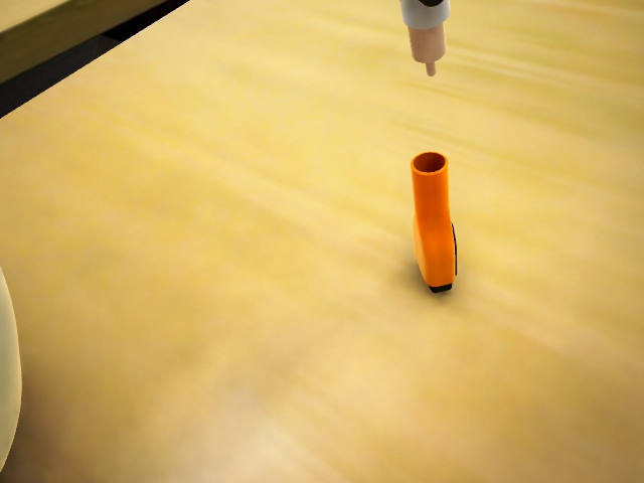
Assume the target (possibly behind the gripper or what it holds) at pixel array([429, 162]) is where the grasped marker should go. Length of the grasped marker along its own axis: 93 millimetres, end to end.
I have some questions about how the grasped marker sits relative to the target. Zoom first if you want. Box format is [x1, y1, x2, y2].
[310, 0, 570, 260]
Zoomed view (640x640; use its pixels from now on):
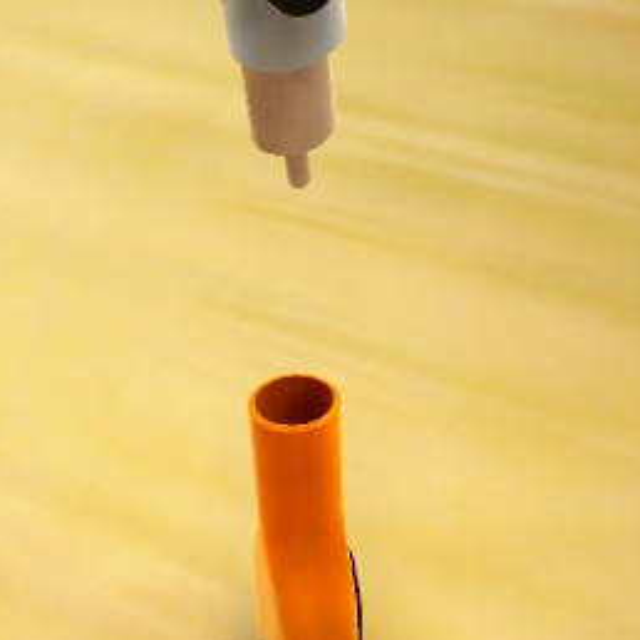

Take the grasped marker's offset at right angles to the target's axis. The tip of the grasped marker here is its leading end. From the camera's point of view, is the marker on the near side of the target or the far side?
The near side.

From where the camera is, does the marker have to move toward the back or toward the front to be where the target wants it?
back

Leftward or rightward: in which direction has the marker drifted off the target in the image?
Rightward

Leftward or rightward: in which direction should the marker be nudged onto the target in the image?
Leftward

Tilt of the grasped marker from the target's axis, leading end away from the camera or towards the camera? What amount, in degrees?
11° away

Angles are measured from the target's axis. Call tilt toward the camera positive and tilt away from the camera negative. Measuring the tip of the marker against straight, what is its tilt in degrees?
-11°

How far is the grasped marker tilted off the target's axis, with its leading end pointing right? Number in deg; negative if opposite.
4

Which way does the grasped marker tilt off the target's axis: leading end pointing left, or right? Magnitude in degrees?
4° right
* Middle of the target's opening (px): (293, 400)
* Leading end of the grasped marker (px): (300, 186)
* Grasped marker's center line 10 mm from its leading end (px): (289, 104)
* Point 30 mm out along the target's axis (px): (281, 163)
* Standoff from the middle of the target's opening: 29.0 mm
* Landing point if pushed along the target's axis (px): (310, 416)
